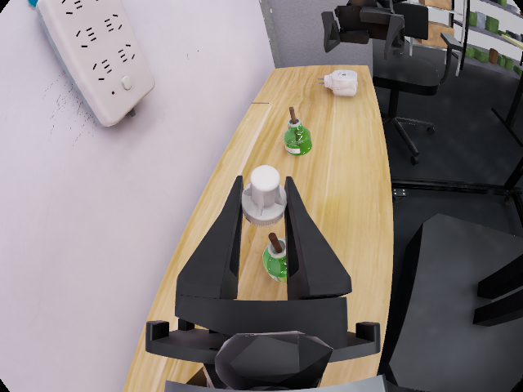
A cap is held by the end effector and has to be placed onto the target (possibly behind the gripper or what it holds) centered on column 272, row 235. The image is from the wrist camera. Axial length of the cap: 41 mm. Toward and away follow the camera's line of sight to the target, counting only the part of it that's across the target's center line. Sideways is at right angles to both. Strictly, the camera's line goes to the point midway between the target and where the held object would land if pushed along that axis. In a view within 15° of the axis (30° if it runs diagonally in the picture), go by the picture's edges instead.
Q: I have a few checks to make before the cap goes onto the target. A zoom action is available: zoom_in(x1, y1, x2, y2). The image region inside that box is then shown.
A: zoom_in(200, 150, 330, 280)
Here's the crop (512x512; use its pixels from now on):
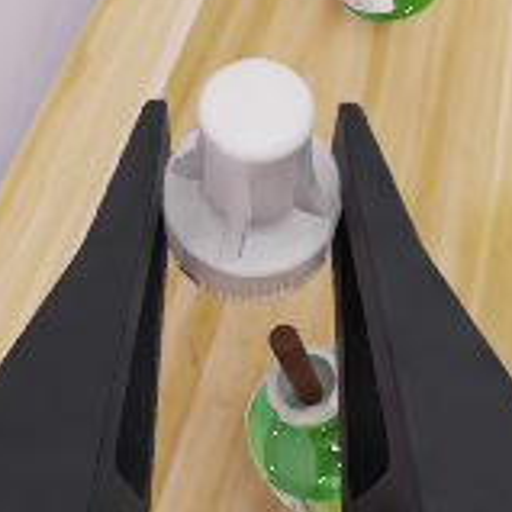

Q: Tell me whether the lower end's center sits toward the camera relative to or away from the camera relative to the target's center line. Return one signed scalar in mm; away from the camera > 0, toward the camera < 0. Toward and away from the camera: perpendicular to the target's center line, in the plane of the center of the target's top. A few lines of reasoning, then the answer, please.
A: Lower end at [250, 219], target at [283, 337]
Gap along the axis ≈ 54.5 mm
Pushed straight on, it lands at [310, 354]
Its miss has a component of 26.6 px toward the camera
Scale that way ≈ 3.9 px/mm
Offset = 26.6 / 3.9 = 6.8 mm
Answer: -6.8

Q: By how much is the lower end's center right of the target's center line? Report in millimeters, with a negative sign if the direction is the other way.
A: 3.9

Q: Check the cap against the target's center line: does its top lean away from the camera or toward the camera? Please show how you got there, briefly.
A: Lower end at [250, 219]
30 mm back along its center line: [254, 142]
If it were straight, that would be at [199, 105]
The difference has a component of 47.9 px toward the camera
At about 5.12 px/mm, that's 47.9 / 5.12 = 9.4 mm
Its top leans asin(9.4 / 30) = 18° that way, so its lower end points away from the camera
Answer: Toward

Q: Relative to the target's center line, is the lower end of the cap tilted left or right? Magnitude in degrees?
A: Left, 9°
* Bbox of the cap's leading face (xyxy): [164, 142, 336, 303]
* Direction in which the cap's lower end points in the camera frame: [-0.01, 0.40, 0.92]
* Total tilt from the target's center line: 20°
